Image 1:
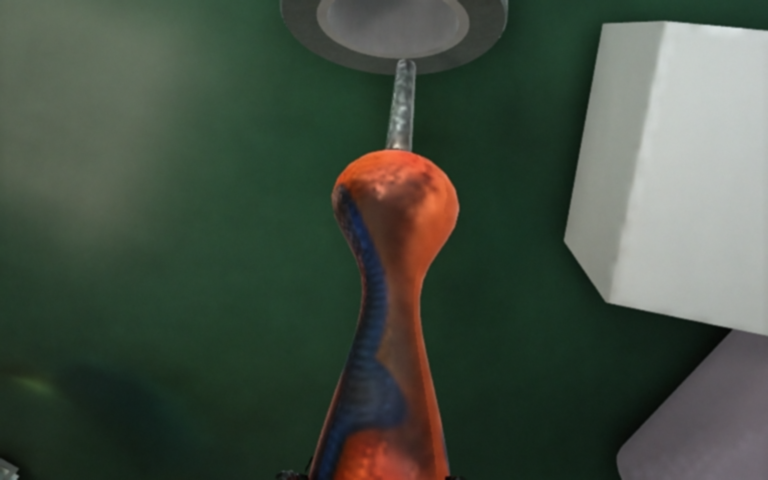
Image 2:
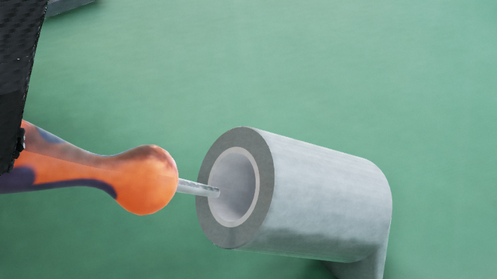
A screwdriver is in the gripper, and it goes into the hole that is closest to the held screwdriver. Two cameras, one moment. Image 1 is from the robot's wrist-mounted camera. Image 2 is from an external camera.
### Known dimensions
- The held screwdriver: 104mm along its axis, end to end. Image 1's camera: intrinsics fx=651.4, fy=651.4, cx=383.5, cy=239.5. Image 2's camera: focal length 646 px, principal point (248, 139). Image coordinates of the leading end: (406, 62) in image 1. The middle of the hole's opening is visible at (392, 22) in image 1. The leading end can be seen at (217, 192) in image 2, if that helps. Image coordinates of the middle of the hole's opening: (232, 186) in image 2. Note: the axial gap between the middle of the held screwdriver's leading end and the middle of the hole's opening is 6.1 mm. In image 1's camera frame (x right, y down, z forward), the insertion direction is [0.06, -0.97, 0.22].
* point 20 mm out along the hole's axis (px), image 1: (385, 135)
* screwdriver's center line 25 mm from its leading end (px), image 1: (396, 206)
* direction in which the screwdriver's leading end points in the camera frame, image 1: [0.07, -0.98, 0.21]
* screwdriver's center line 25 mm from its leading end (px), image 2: (144, 180)
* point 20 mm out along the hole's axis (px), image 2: (178, 175)
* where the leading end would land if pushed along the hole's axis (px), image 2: (233, 195)
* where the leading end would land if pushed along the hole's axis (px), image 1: (408, 29)

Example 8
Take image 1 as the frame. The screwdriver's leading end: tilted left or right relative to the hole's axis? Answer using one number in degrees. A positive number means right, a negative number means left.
0

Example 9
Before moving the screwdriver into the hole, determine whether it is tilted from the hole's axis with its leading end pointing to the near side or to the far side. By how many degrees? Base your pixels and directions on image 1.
1° to the near side

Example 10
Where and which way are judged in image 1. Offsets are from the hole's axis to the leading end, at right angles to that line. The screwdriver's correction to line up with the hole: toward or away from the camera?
Toward

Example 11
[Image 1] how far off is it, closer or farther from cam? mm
farther, 1.6 mm
